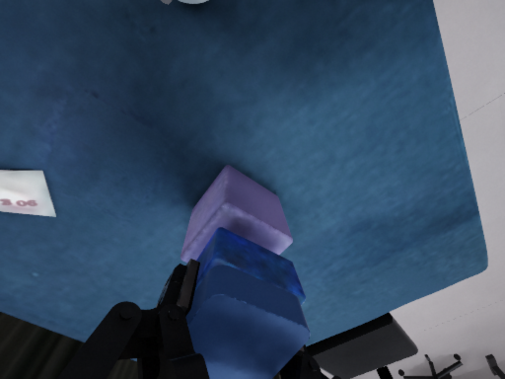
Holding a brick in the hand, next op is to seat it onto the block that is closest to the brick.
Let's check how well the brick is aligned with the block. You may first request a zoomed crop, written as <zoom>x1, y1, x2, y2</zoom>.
<zoom>80, 89, 370, 379</zoom>
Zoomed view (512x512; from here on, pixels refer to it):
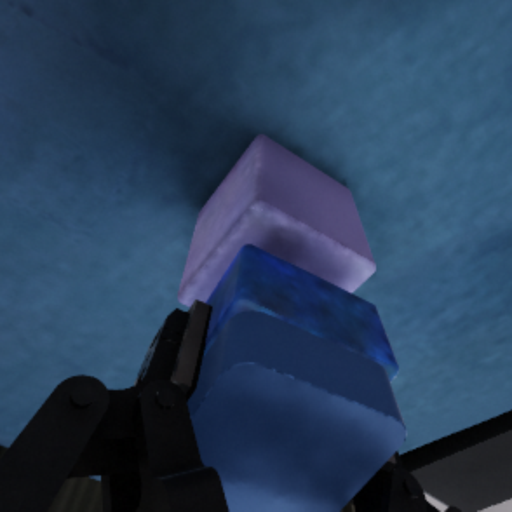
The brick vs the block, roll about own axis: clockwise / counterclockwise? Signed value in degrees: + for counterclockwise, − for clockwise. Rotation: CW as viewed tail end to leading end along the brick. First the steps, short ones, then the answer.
Across its leading end, its midline runs from (205, 301) to (337, 359)
Matched to the block, that would run from (208, 297) to (334, 362)
So it's rolled about 4° counterclockwise
So: 4
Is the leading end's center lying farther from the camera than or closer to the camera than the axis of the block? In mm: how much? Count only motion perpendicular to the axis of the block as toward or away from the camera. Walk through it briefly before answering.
Leading end at (274, 331), block at (276, 287)
Gap along the axis ≈ 24.2 mm
Pushed straight on, it lands at (274, 288)
Its miss has a component of 0.2 px farther from the camera
Scale that way ≈ 1.51 px/mm
Offset = 0.2 / 1.51 = 0.1 mm
So: farther, 0.1 mm
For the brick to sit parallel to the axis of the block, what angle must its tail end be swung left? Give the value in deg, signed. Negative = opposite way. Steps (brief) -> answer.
Leading end at (274, 331)
50 mm back along its center line: (276, 454)
If it were straight, that would be at (277, 471)
The difference has a component of 0.4 px left
At about 3.35 px/mm, that's 0.4 / 3.35 = 0.1 mm
Its tail end leans asin(0.1 / 50) = 0° that way
So: 0
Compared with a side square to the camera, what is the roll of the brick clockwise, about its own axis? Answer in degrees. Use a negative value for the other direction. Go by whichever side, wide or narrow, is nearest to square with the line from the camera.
31
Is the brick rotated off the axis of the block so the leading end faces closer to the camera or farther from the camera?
farther
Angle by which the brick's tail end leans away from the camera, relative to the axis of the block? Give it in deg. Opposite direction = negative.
-10
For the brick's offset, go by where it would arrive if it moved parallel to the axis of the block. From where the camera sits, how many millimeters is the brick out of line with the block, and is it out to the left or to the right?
1.2 mm, to the left
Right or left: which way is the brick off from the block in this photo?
It's off to the left.
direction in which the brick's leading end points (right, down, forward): [-0.08, -0.35, 0.94]
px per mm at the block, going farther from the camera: 1.5
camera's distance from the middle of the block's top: 18.8 cm
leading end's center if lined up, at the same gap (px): (277, 331)
